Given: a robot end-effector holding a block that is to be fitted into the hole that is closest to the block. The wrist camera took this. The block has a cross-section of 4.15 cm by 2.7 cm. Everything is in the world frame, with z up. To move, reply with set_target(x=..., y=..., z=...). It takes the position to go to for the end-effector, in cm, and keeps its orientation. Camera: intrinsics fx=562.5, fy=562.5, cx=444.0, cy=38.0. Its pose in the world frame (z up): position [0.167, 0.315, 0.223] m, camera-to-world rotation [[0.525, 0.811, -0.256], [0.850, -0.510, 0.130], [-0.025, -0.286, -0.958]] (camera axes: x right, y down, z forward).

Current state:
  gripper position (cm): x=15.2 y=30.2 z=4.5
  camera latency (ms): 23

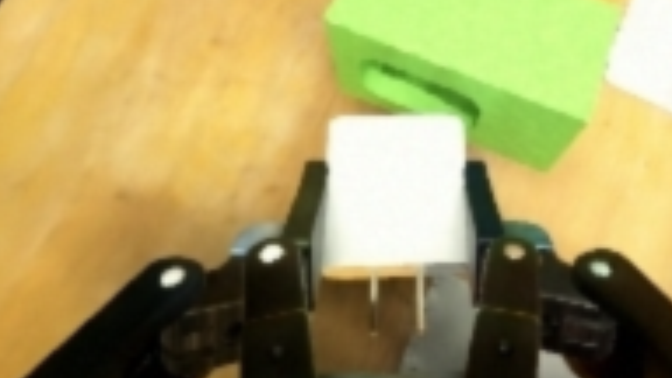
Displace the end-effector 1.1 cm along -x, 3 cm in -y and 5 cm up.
set_target(x=14.1, y=27.2, z=9.5)
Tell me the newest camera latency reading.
23 ms
